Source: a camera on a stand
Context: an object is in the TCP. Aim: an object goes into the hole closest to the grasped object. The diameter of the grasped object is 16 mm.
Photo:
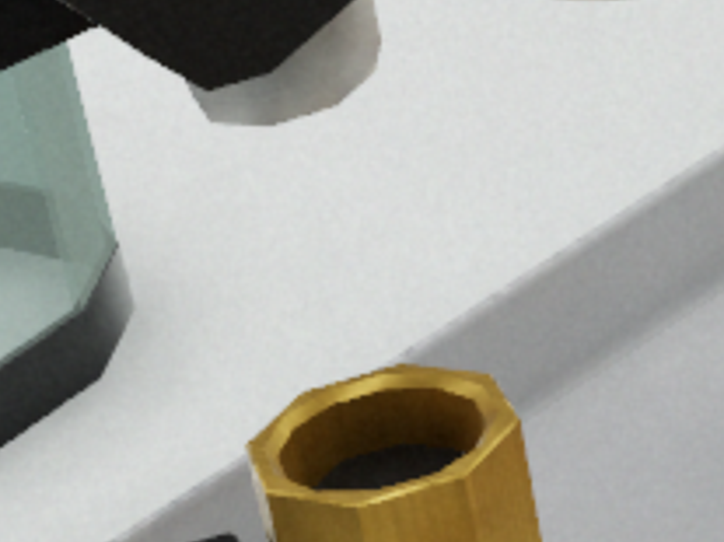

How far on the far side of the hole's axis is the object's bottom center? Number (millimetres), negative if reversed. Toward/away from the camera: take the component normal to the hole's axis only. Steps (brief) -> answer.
Bottom at x=286, y=87, hole at x=379, y=430
Gap along the axis ≈ 33.8 mm
Pushed straight in, it lands at x=357, y=428
Its miss has a component of 6.4 px to the far side
Scale that way ≈ 5.38 px/mm
Offset = 6.4 / 5.38 = 1.2 mm
Answer: 1.2
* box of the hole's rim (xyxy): [273, 376, 489, 487]
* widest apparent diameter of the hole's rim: 218 px
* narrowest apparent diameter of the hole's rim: 103 px
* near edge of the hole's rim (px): x=390, y=483
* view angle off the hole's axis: 61°
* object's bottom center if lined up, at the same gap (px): x=309, y=87
